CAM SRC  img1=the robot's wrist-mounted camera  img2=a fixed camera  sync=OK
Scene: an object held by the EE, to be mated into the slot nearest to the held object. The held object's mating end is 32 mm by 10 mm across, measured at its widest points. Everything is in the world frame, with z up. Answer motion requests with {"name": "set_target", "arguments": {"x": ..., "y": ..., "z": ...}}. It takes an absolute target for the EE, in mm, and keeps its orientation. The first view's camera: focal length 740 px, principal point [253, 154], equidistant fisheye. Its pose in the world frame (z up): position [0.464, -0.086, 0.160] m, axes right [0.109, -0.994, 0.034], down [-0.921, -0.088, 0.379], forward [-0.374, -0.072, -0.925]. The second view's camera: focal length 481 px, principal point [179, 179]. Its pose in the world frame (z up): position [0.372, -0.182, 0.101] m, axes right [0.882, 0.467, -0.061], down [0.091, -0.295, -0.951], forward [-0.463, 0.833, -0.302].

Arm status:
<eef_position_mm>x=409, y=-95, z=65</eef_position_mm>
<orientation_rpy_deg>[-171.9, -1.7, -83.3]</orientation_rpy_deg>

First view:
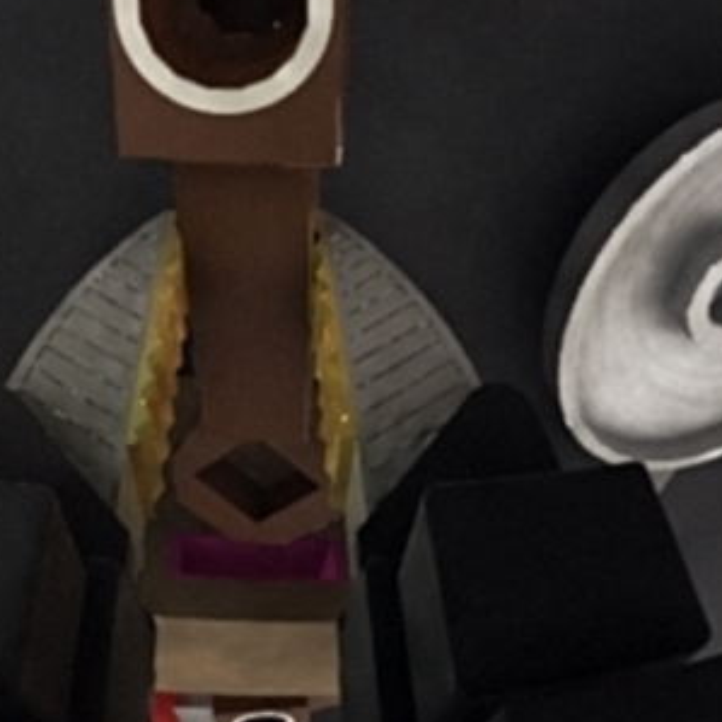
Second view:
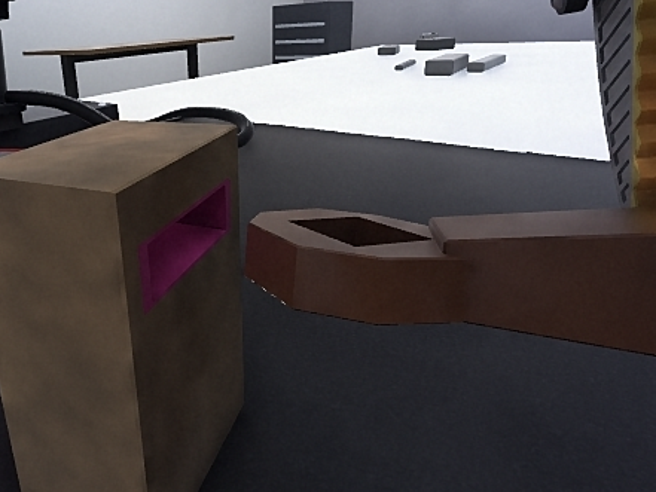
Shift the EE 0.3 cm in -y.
{"name": "set_target", "arguments": {"x": 409, "y": -98, "z": 65}}
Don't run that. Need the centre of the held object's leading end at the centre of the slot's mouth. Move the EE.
{"name": "set_target", "arguments": {"x": 397, "y": -96, "z": 65}}
